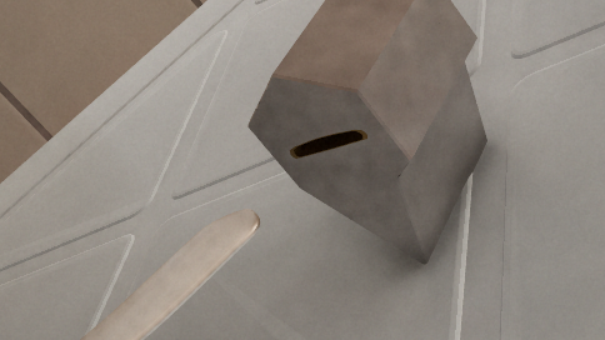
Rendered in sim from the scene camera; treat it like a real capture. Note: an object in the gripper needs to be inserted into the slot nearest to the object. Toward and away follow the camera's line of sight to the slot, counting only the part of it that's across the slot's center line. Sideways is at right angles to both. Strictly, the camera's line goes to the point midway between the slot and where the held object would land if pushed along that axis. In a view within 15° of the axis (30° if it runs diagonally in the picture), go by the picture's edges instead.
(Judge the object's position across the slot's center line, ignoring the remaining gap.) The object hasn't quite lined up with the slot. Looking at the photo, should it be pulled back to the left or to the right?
It should be pulled back to the right.

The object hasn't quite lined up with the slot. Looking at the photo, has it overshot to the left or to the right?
It has overshot to the left.

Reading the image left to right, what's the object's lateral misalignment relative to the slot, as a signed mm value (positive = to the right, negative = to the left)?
-4.8 mm

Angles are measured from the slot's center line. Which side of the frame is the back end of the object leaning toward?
Left

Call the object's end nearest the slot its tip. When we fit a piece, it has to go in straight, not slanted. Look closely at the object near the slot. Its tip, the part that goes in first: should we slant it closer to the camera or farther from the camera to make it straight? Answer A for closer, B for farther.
B
